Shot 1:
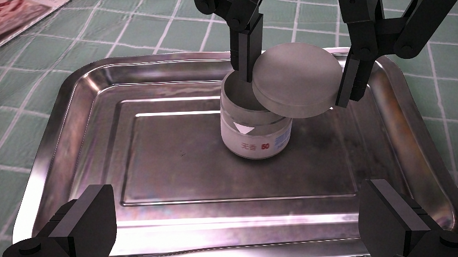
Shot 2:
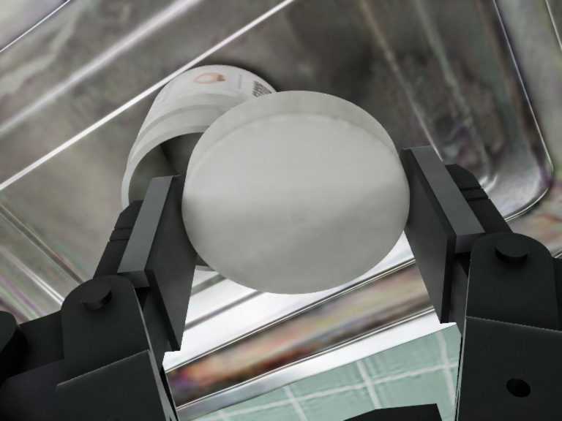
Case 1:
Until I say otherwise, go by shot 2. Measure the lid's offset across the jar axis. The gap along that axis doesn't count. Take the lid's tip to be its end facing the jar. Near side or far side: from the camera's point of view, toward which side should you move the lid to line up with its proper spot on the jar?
Far side
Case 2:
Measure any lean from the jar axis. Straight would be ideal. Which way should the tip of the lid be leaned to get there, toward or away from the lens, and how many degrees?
Away from the lens, 4°
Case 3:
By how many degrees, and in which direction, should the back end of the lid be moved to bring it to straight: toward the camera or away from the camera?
4°, toward the camera
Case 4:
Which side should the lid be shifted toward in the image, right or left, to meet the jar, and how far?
Left, 21.5 mm
